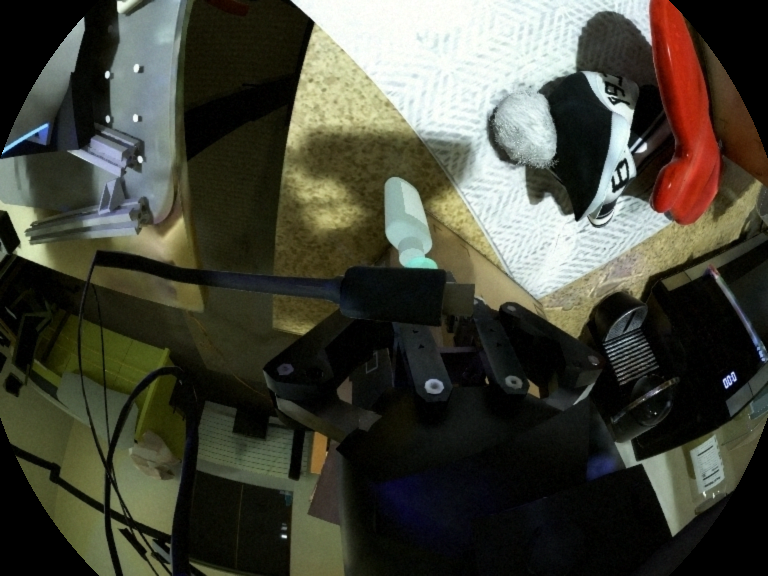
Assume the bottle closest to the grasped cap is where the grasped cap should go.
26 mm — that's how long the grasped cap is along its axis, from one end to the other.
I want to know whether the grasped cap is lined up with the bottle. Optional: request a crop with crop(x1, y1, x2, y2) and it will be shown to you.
crop(360, 230, 460, 330)
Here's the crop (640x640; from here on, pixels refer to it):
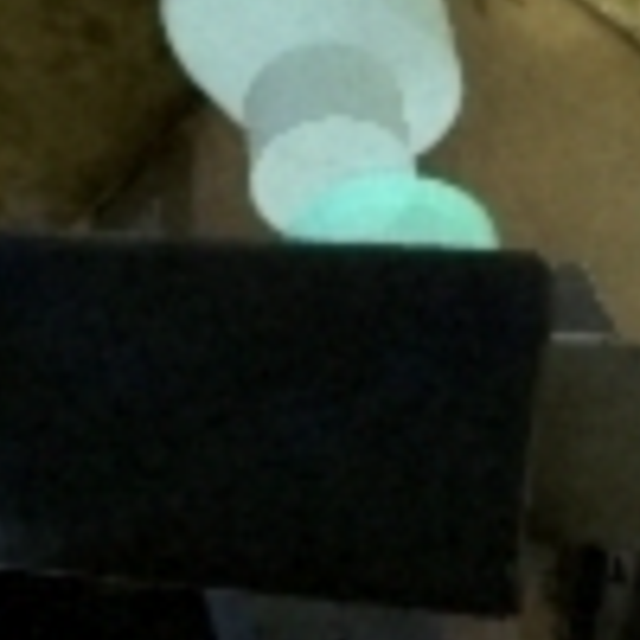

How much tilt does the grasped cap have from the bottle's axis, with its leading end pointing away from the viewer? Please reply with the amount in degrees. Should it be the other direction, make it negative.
-1

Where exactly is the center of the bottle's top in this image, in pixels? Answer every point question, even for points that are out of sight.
(334, 182)

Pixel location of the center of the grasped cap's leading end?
(386, 257)

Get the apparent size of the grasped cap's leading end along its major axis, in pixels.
222

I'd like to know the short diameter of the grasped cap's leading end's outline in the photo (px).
159

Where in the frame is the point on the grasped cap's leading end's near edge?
(375, 173)

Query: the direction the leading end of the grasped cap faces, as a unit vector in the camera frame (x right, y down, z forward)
[-0.02, -0.73, 0.68]

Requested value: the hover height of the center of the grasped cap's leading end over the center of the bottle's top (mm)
12.7

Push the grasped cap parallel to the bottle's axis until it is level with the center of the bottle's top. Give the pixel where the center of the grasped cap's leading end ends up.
(373, 175)
